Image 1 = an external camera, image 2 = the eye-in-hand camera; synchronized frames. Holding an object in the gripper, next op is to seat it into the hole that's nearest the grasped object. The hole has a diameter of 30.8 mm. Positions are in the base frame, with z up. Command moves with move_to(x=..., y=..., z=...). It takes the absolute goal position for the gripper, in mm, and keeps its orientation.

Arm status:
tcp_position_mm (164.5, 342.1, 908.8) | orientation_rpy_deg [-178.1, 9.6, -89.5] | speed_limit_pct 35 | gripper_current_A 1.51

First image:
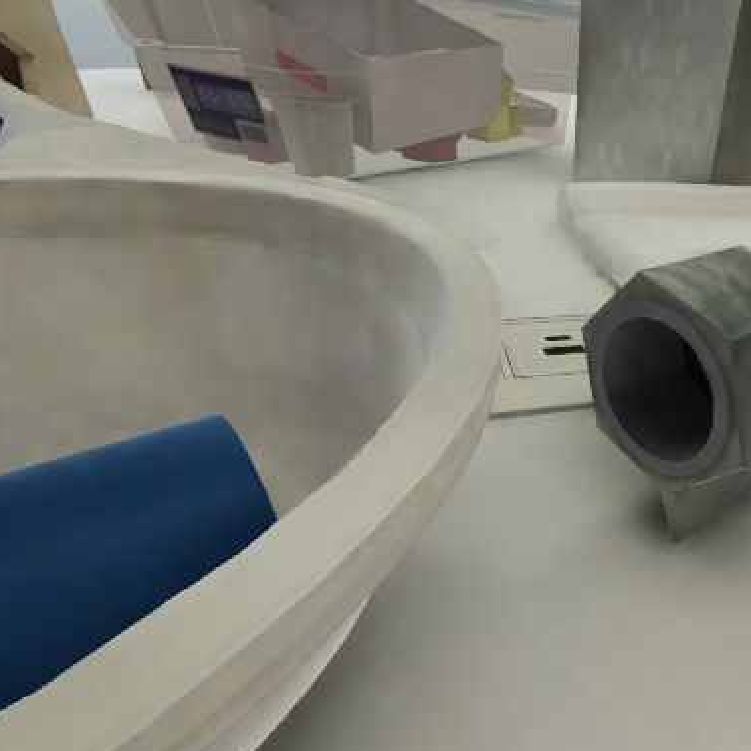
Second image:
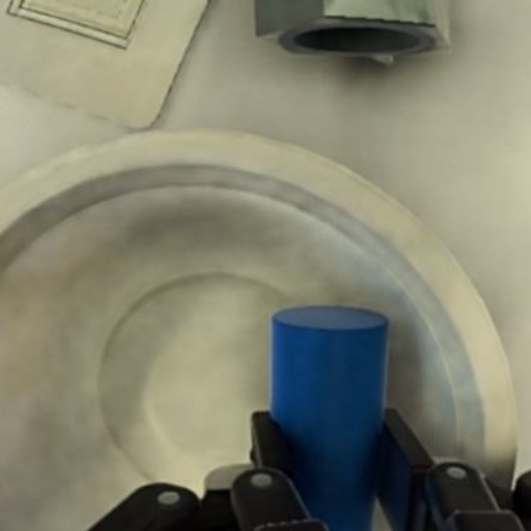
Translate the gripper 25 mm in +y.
move_to(x=164.5, y=367.1, z=908.8)
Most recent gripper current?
1.51 A
